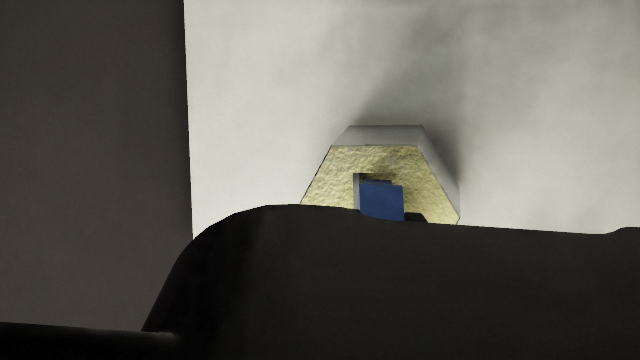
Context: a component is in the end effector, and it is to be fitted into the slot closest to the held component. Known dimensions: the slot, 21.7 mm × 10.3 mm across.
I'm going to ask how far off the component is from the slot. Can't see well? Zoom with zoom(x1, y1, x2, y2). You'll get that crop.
zoom(290, 130, 470, 310)
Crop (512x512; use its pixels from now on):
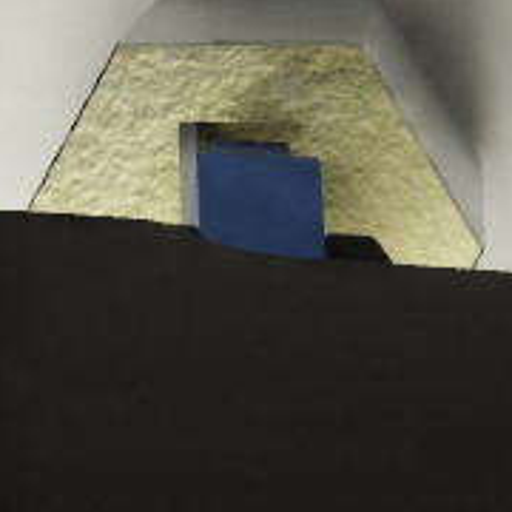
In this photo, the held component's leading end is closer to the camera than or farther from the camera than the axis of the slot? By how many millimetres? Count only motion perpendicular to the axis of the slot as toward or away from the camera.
closer, 0.6 mm
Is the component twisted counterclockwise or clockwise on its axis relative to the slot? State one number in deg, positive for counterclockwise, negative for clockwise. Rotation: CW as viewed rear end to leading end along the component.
-5
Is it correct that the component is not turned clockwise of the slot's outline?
No
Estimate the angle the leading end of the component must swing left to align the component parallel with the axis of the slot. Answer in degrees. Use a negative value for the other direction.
-9
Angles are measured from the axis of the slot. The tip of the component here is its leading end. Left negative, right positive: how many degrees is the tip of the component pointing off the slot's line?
-9°
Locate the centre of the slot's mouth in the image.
(241, 248)
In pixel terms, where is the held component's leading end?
(240, 246)
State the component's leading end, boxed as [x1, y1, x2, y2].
[194, 138, 288, 351]
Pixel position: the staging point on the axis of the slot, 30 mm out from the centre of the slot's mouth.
(201, 353)
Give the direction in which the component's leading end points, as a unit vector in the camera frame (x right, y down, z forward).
[0.02, -0.25, 0.97]
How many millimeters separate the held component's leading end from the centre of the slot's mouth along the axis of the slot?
1.7 mm
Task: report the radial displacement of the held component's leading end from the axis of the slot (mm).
0.6 mm
